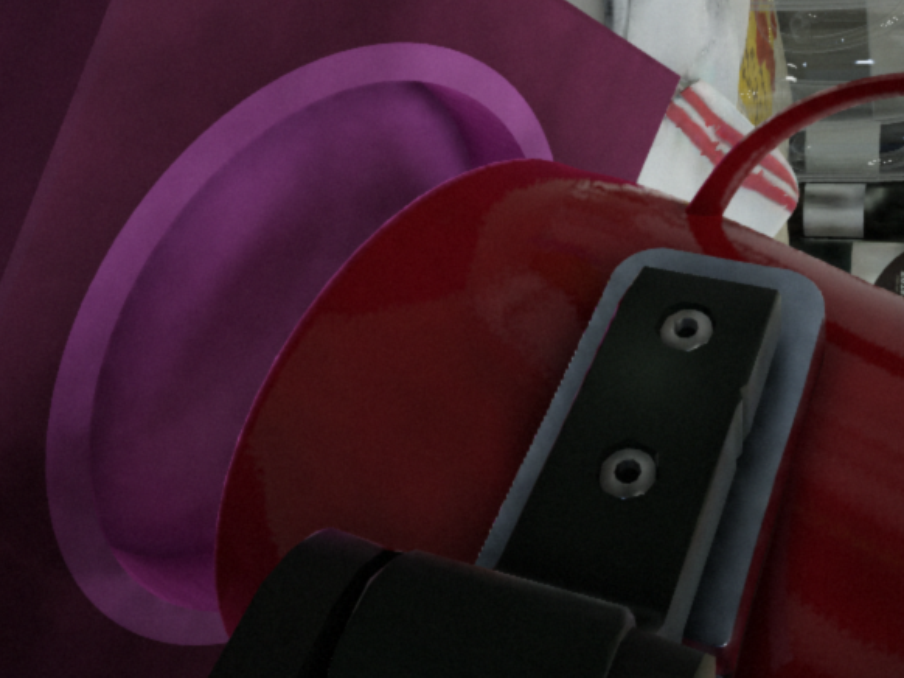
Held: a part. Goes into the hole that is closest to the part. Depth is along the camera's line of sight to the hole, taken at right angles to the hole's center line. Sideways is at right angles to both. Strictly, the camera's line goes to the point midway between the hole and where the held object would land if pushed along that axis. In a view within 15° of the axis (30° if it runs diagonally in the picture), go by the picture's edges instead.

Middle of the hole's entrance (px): [354, 354]
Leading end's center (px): [437, 415]
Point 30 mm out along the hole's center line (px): [502, 447]
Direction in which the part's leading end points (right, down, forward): [-0.79, -0.37, 0.48]
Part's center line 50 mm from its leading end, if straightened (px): [737, 606]
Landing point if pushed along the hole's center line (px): [357, 364]
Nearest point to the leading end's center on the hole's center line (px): [435, 405]
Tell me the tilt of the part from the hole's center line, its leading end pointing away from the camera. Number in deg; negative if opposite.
-3
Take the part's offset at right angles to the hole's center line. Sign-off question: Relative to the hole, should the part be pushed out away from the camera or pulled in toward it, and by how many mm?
In toward the camera, 1.8 mm
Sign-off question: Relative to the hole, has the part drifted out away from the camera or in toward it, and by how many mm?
Out away from the camera, 1.8 mm
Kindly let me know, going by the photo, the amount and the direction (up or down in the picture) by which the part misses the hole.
Down, 1.0 mm
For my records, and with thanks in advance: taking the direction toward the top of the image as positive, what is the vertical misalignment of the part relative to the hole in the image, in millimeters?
-1.0 mm
